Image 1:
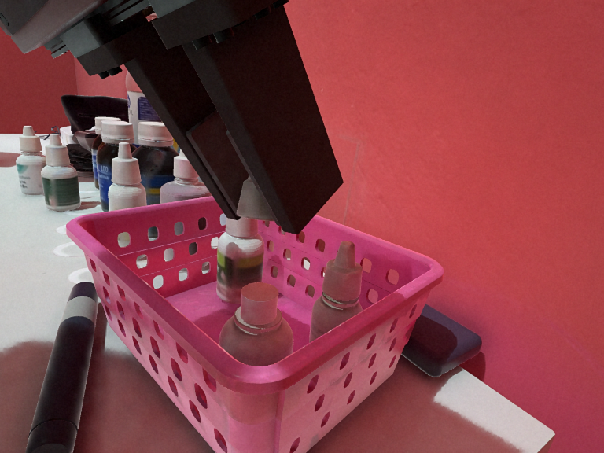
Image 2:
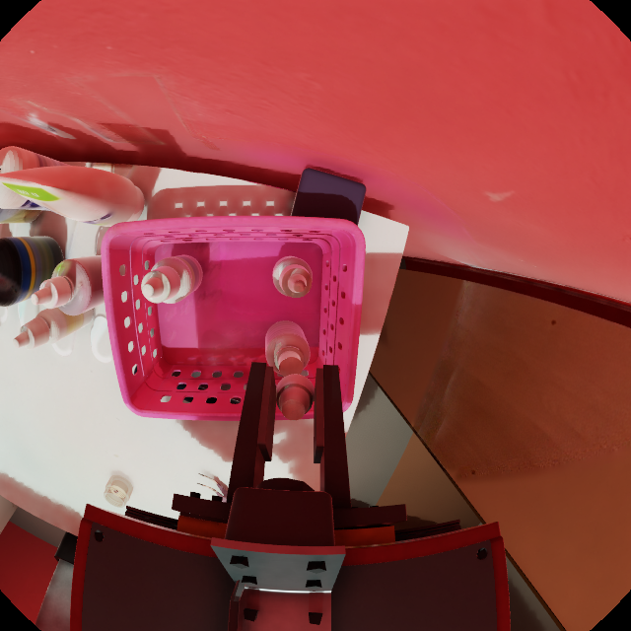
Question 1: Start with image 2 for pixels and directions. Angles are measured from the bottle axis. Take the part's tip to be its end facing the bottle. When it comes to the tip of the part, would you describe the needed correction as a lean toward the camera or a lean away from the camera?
Toward
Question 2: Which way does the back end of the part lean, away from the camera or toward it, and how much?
Toward the camera, 12 degrees.
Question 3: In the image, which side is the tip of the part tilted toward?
Right
